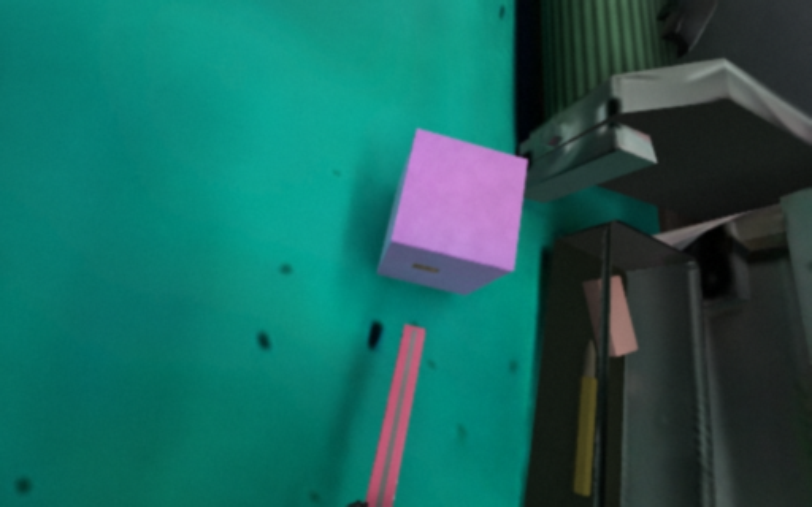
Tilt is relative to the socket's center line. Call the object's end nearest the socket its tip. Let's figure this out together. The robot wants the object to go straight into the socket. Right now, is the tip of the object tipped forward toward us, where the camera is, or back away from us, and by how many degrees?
Back away from us, 13 degrees.
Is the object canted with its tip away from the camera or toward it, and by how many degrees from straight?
Tip away from the camera, 13°
